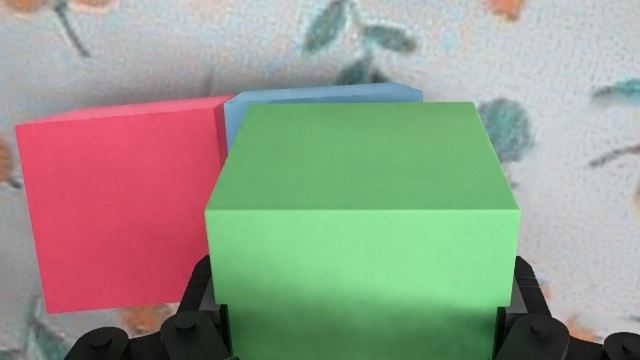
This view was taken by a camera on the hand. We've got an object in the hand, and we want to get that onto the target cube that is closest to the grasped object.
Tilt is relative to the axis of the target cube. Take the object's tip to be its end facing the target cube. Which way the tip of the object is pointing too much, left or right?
It points too much to the right.
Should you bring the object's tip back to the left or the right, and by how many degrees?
The left, 3.9°
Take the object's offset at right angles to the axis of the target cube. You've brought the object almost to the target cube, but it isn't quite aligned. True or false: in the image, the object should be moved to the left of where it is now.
True
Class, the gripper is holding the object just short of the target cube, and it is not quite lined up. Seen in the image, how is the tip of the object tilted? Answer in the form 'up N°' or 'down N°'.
up 15.8°
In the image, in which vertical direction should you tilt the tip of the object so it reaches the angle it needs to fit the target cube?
Down
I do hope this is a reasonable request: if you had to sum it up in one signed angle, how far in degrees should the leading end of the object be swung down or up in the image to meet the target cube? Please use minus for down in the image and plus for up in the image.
-15.8°
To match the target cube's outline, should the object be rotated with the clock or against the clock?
against
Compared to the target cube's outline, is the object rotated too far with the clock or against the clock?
with
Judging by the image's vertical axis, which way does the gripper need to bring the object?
Down
